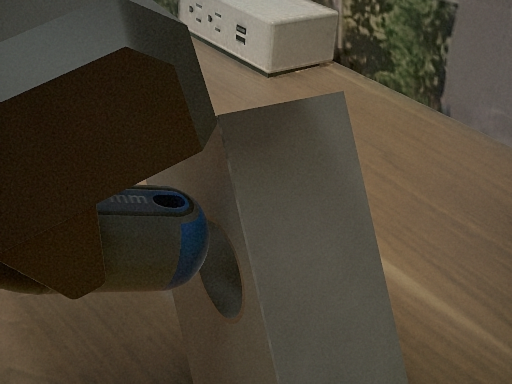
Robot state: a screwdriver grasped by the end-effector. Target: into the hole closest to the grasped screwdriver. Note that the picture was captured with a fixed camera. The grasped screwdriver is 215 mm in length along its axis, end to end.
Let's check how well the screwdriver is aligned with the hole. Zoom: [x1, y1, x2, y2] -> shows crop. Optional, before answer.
[30, 70, 330, 370]
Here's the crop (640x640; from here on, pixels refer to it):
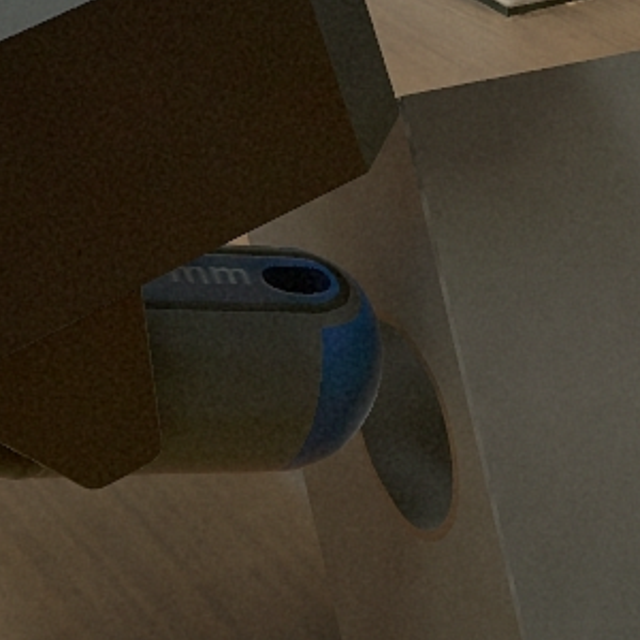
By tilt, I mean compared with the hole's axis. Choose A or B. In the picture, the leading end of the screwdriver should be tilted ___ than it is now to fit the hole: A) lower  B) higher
B
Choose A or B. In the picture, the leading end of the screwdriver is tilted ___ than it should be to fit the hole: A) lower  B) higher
A
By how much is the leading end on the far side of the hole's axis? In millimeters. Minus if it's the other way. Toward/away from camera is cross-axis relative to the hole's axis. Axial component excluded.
-5.3
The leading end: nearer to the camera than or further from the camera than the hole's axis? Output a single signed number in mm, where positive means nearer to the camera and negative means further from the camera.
5.3
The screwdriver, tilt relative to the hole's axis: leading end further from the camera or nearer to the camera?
Further
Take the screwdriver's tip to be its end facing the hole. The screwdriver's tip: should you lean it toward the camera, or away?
toward
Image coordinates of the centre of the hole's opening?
[400, 425]
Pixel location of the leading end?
[362, 360]
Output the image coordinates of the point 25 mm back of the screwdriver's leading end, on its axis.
[215, 358]
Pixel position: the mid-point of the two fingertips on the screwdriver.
[75, 391]
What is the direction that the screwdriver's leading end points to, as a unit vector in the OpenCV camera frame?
[0.83, 0.05, 0.56]
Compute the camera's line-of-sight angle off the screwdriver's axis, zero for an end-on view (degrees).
60.2°
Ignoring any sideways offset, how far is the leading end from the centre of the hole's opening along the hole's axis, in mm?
5.3 mm
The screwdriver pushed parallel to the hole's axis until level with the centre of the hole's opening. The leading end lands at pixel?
[393, 351]
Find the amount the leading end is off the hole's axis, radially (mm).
12.7 mm
